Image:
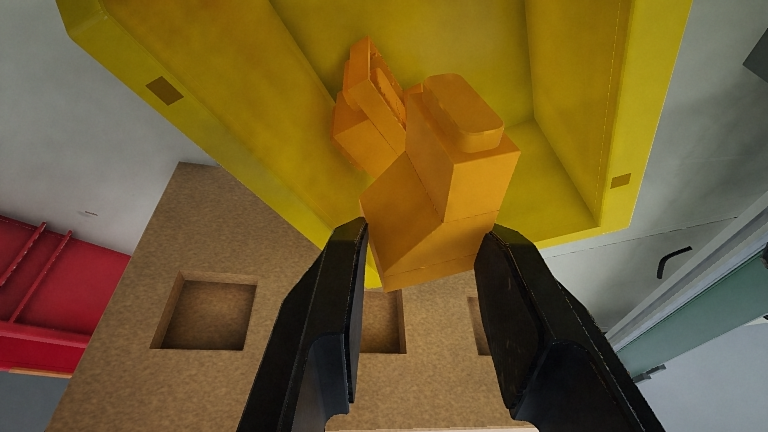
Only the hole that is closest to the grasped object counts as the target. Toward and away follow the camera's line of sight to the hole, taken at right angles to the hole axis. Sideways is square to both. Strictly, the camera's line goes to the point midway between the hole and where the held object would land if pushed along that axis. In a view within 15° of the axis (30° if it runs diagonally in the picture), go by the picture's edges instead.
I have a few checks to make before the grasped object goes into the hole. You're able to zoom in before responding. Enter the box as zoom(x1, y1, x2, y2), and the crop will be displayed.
zoom(190, 12, 610, 432)
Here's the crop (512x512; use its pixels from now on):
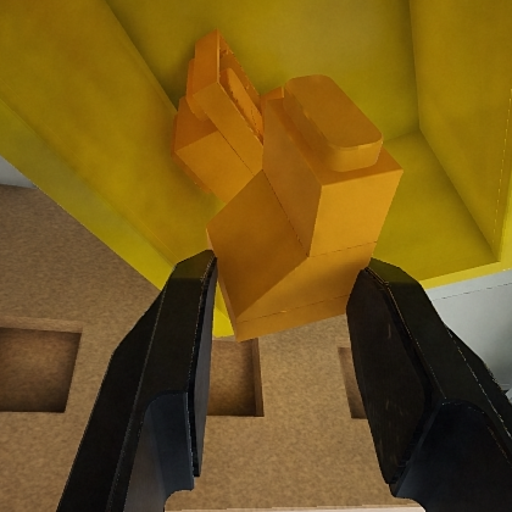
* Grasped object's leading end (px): (275, 280)
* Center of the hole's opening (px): (218, 369)
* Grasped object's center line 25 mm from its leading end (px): (281, 215)
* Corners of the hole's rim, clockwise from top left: (175, 326), (257, 331), (264, 416), (170, 415)
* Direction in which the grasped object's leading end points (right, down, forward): [0.02, 0.65, 0.76]
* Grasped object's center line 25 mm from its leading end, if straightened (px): (307, 220)
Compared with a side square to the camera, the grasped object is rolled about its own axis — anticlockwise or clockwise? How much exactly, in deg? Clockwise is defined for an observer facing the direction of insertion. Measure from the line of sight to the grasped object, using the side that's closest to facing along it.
24° anticlockwise
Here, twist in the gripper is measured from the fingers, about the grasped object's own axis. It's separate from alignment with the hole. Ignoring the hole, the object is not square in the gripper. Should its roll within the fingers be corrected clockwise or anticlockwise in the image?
Clockwise
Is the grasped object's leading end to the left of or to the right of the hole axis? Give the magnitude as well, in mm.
2.9 mm right
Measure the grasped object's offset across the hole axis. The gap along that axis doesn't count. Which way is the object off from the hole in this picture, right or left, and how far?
Right, 2.9 mm
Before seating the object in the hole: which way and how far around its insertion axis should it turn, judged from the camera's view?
clockwise 13°
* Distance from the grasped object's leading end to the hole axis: 3.0 mm
